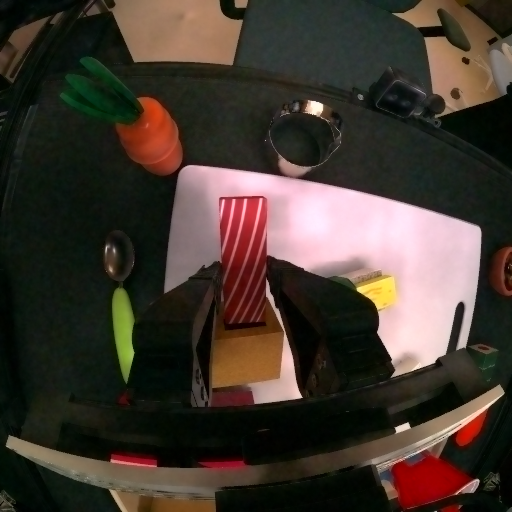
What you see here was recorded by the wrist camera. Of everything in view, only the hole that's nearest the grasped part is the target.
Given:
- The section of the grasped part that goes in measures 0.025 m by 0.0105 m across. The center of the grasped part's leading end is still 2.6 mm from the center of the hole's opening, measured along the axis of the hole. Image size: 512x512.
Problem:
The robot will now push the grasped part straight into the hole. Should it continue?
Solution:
No. Swing the grasped part's back end 2° to the near side, pivoting on its leading end. Turn it 3° counterclockwise, as seen from its back end. Then slide it straight in.

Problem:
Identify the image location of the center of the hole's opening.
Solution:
(244, 322)

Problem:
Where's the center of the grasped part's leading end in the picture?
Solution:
(244, 318)

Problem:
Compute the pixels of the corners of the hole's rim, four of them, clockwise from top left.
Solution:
(223, 319), (262, 314), (266, 325), (225, 330)

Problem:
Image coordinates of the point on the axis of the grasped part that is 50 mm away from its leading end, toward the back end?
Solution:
(243, 243)

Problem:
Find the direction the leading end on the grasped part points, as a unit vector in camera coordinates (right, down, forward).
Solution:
[0.00, 0.94, 0.35]

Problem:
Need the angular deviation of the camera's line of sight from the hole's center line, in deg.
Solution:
52°

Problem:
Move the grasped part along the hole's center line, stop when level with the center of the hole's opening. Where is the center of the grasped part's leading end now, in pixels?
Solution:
(244, 322)

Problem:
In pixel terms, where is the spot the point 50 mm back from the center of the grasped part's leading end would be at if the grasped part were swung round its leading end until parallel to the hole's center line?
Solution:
(243, 244)
